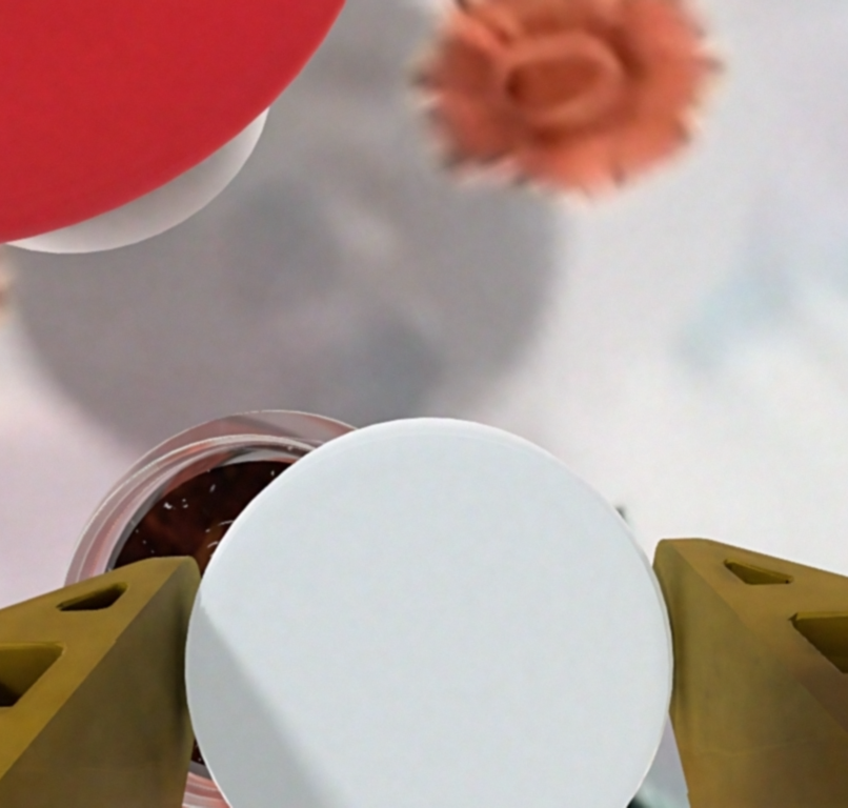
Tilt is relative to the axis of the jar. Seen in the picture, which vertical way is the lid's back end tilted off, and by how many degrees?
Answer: Down, 14°

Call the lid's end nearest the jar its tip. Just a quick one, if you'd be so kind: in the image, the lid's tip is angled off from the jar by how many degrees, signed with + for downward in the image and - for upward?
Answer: -14°

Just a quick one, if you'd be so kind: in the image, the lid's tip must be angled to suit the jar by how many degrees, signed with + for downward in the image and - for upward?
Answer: +14°

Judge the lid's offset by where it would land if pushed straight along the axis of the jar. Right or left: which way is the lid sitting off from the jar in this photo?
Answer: right

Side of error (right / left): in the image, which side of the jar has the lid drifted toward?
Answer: Right

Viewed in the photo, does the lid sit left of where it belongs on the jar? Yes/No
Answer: No

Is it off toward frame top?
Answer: No
